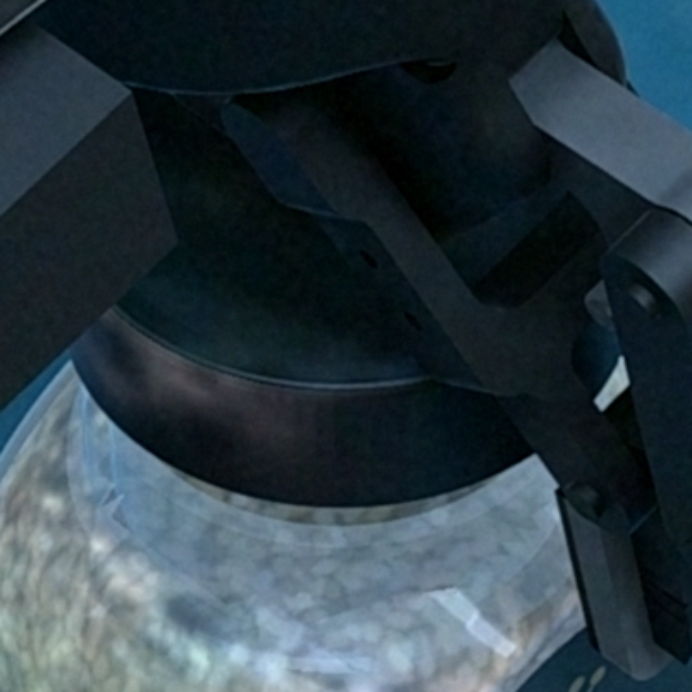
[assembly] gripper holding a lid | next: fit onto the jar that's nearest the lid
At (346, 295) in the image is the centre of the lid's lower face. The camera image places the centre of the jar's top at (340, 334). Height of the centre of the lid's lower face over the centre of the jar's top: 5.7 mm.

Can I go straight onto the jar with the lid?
No. Tilt the lid's tail end 5° toward the camera, pivoting on its bottom. Then guide it straight on.
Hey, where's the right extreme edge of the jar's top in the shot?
(607, 329)
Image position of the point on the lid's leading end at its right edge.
(635, 287)
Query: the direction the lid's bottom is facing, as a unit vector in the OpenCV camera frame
[0.04, 0.65, 0.76]
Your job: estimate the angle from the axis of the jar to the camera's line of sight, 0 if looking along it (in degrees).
38°
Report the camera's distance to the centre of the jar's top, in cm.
80.5 cm
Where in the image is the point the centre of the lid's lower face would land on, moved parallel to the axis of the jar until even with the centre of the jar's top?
(347, 326)
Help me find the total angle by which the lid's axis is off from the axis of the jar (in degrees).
5°
